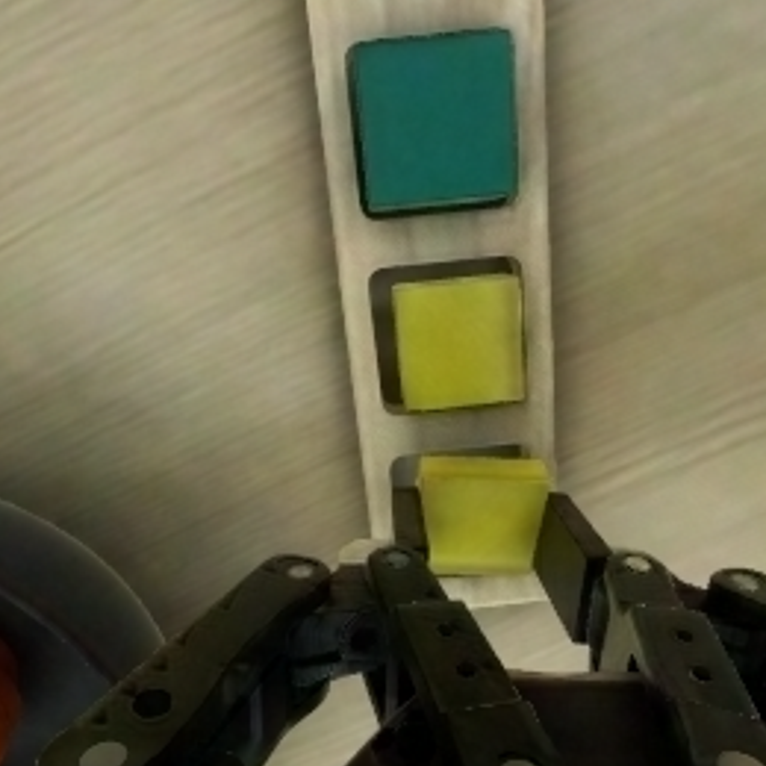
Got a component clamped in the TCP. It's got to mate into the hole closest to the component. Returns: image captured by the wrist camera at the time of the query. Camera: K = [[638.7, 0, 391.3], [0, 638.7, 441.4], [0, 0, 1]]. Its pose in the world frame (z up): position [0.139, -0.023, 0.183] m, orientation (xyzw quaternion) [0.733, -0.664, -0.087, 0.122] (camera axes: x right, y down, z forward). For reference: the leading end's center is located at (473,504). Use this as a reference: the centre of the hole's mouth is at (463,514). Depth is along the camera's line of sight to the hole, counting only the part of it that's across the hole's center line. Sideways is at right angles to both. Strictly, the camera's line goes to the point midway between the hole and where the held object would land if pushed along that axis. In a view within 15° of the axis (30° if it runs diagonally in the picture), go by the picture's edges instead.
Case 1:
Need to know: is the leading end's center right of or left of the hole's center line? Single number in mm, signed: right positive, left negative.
3.6
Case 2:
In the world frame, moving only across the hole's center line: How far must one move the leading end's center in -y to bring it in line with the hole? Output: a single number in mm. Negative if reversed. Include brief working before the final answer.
Move right ≈ -3.6 mm, along [0.45, -0.89, 0.00]
Move away from the camera ≈ 5.0 mm, along [-0.89, -0.45, 0.00]
y: -3.6 × -0.89 + 5.0 × -0.45 = 1.0 mm
Answer: -1.0
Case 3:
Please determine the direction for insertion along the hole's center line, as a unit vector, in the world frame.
[0.00, 0.00, -1.00]
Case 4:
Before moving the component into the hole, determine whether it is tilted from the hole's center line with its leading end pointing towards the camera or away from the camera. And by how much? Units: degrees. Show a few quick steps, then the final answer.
Leading end at (473,504)
10 mm back along its center line: (478,528)
If it were straight, that would be at (479,519)
The difference has a component of 8.1 px away from the camera
At about 3.5 px/mm, that's 8.1 / 3.5 = 2.3 mm
Its tail end leans asin(2.3 / 10) = 13° that way, so its leading end points towards the camera
Answer: towards, 13°
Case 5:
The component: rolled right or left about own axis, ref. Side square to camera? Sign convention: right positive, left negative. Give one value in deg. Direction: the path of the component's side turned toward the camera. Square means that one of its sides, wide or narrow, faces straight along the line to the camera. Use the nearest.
17
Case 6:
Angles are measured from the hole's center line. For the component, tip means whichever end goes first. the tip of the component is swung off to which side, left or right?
right
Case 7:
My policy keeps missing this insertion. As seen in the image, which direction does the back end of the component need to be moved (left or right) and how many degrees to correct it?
Right, 6 degrees
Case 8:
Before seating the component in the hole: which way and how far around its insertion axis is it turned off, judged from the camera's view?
clockwise 9°
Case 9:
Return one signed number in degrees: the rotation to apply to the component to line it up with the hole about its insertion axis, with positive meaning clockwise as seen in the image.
-9
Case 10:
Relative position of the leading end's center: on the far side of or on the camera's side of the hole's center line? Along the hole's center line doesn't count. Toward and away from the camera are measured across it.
camera's side
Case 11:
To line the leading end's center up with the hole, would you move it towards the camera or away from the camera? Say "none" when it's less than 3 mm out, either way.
away
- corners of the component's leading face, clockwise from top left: (418,453), (542,458), (522,551), (409,547)
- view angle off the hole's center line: 25°
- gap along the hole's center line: 6.9 mm
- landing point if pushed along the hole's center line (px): (469,495)
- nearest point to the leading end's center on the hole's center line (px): (466,524)
